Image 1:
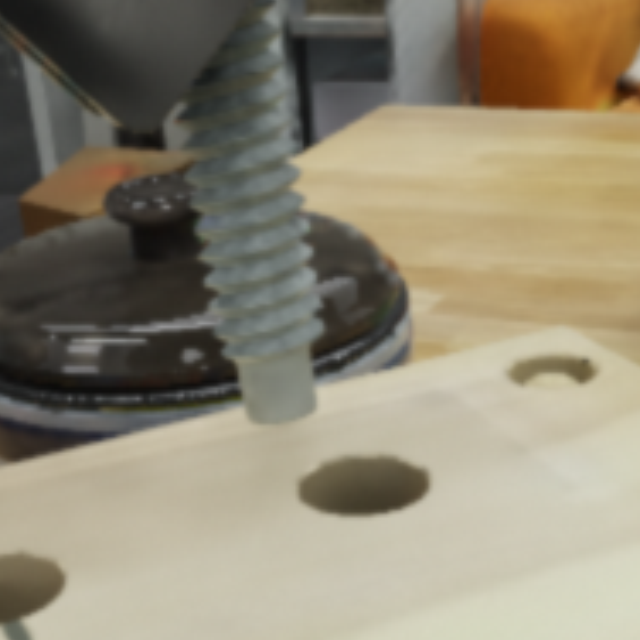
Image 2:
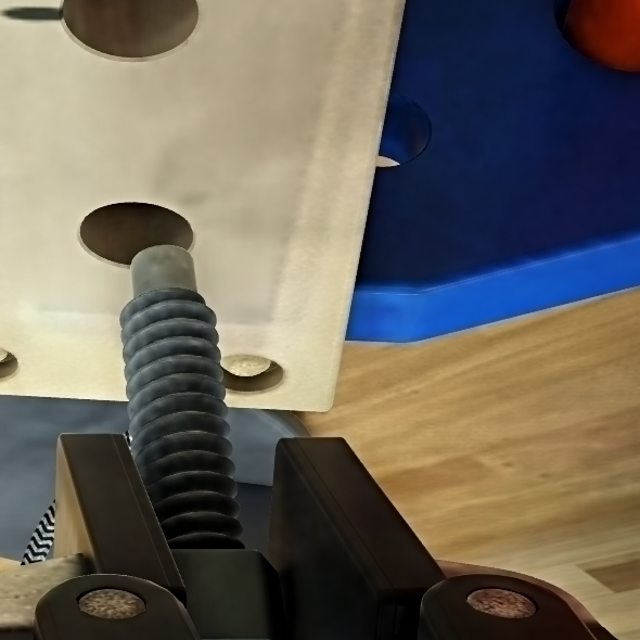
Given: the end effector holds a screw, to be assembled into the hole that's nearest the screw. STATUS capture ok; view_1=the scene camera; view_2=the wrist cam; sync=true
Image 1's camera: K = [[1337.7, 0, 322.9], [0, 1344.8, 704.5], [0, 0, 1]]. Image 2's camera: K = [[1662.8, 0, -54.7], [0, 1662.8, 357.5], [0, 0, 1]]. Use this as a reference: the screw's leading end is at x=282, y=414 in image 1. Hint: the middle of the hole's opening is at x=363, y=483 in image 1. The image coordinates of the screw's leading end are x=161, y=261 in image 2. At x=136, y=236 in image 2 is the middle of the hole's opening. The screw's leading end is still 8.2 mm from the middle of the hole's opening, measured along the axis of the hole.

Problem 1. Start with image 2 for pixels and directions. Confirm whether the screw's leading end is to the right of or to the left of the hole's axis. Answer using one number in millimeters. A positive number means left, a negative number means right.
-3.3
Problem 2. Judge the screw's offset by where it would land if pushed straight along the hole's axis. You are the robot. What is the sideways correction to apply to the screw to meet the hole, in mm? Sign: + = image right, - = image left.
-3.3 mm
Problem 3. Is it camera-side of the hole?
Yes.
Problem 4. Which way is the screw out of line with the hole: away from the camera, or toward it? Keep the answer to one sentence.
It is out of line toward the camera.
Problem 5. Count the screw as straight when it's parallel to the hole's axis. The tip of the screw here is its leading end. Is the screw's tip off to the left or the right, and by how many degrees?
The left, 8.3°
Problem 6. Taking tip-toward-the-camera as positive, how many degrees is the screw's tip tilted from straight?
-1.6 degrees
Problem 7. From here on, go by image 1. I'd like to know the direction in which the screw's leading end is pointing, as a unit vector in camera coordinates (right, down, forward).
[0.15, 0.87, 0.47]
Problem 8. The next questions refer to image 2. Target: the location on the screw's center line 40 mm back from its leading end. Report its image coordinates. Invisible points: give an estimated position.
x=194, y=571
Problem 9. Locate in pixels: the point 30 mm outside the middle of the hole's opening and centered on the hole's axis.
x=118, y=450
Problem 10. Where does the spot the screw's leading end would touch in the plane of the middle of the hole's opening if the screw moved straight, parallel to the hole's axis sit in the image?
x=165, y=204
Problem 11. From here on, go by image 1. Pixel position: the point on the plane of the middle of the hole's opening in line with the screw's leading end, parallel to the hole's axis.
x=289, y=487
